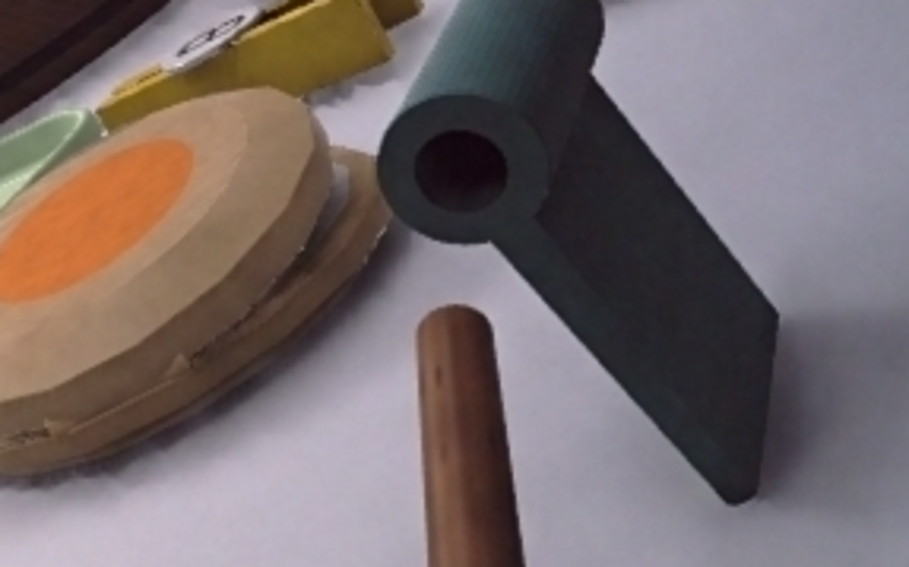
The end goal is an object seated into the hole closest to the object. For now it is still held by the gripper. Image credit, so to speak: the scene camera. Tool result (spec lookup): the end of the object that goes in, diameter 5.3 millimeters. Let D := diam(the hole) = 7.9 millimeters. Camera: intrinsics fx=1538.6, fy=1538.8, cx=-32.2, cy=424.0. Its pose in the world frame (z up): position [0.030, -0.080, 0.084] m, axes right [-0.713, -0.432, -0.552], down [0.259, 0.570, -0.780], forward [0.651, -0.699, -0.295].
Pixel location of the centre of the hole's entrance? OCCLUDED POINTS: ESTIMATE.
x=460, y=171
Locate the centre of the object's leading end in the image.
x=453, y=329
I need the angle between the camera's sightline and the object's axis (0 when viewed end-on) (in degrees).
34°
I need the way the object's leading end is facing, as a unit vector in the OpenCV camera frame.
[0.19, -0.61, 0.77]
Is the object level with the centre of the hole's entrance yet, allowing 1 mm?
no
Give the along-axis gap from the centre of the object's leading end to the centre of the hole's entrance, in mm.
30.4 mm
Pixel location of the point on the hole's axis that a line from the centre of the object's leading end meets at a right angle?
x=372, y=363
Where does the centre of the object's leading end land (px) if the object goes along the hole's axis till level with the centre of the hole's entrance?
x=530, y=136
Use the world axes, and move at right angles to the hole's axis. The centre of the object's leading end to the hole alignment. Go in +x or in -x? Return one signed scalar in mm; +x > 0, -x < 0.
+6.6
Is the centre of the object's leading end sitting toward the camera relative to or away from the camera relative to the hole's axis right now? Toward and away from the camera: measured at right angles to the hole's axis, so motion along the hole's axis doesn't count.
toward
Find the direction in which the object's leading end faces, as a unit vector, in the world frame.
[0.21, -0.97, 0.15]
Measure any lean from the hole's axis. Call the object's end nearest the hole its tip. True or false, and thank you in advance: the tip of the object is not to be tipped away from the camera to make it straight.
True
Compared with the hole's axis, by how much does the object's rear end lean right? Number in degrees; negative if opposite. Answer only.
+14
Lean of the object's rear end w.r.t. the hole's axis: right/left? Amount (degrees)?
right, 14°
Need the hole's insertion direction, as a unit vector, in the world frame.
[0.00, -1.00, 0.00]
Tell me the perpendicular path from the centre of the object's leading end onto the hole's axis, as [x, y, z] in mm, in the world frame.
[6.6, 0.0, -0.6]
